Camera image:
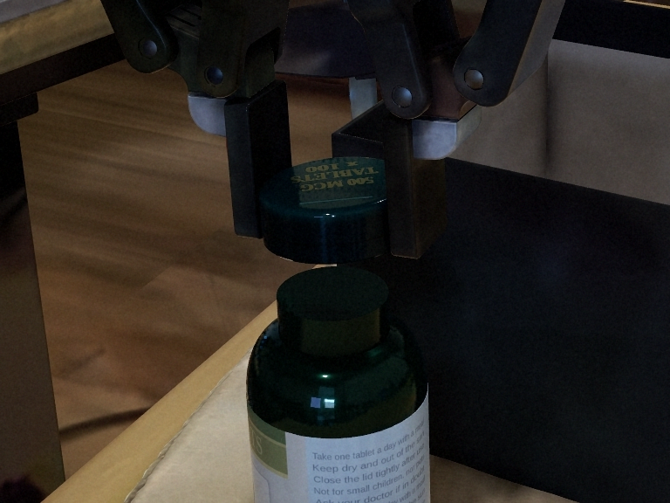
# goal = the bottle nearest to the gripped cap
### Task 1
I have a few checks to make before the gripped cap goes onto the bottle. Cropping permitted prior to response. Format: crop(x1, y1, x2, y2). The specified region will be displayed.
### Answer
crop(170, 110, 500, 440)
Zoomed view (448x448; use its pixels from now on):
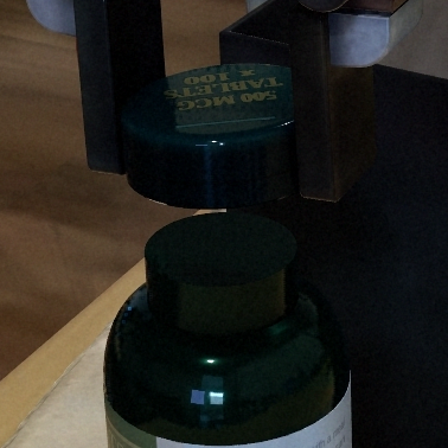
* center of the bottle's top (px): (220, 248)
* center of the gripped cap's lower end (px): (230, 167)
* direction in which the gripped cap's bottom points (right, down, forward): [0.09, 0.91, 0.39]
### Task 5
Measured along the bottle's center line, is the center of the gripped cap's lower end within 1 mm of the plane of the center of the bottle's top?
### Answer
no
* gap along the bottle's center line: 24.2 mm
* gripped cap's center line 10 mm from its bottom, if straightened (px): (228, 120)
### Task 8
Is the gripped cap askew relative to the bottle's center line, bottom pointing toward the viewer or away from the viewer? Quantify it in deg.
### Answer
5 deg toward
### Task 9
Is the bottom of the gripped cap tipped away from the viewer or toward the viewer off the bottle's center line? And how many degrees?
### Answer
5 deg toward
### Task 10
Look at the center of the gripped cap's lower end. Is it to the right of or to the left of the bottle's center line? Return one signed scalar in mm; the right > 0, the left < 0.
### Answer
+2.7
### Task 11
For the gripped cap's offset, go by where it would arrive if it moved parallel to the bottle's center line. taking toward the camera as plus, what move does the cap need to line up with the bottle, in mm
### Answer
-12.2 mm
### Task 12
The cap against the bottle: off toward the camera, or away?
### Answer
toward the camera
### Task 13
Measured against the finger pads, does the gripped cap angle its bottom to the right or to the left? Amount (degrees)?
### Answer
2 deg right
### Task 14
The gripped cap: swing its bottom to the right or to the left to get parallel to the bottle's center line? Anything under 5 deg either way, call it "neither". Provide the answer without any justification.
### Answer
neither
